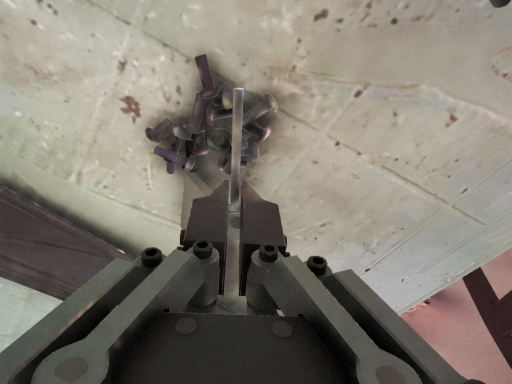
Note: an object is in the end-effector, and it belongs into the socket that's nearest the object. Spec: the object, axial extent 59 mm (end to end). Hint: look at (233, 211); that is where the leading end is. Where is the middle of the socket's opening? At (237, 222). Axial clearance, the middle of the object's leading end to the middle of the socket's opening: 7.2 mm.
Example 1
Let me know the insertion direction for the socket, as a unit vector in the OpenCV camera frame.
[-0.19, 0.74, 0.64]
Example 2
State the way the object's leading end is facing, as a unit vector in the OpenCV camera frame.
[-0.06, 0.78, 0.63]
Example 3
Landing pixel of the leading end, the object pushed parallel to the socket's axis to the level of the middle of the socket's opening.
(231, 222)
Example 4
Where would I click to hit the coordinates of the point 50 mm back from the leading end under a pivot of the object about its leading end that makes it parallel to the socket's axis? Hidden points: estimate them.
(254, 115)
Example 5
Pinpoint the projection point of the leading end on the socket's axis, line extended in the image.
(239, 211)
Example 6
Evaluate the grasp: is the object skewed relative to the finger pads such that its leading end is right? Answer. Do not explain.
Yes
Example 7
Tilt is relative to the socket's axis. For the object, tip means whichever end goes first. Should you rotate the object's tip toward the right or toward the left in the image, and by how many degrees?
Toward the left, 8°
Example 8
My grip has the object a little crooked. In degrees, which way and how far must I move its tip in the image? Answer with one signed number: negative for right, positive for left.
8°
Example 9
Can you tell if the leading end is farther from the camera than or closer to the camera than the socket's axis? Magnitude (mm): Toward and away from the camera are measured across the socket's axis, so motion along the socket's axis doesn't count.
Closer, 1 mm
